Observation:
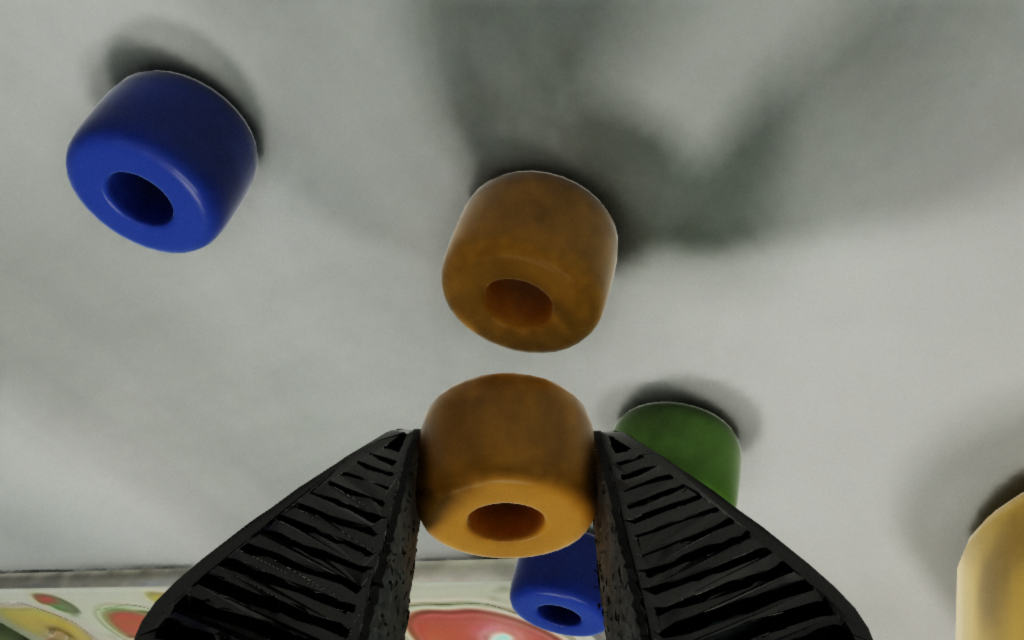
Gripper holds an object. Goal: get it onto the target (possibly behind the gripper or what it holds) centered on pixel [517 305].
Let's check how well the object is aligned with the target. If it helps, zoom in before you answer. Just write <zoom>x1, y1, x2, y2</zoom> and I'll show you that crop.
<zoom>280, 160, 760, 640</zoom>
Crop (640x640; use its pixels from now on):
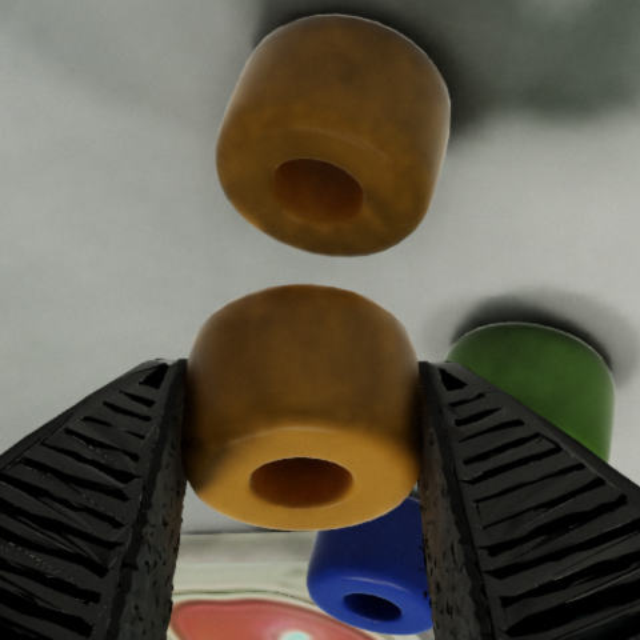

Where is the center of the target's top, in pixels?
(316, 194)

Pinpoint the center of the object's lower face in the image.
(303, 342)

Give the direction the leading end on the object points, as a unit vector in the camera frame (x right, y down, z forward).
[0.01, -0.77, 0.64]

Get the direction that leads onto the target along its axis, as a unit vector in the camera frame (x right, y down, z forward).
[0.24, -0.74, 0.62]

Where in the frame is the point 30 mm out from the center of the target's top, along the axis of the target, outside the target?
(250, 399)

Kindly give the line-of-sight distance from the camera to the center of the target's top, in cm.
15.4 cm

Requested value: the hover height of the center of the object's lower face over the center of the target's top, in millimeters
14 mm

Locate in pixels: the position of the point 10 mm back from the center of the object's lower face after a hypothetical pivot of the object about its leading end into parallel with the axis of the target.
(282, 411)

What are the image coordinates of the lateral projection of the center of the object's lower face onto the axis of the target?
(288, 280)

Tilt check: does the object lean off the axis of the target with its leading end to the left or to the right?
left

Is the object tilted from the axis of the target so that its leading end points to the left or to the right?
left

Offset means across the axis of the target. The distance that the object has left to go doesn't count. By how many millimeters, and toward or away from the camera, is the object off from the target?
12 mm away from the camera.

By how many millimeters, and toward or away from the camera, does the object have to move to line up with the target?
12 mm toward the camera.

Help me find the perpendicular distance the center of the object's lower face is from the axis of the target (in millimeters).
12 mm

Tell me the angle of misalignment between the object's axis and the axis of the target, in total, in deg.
13 deg
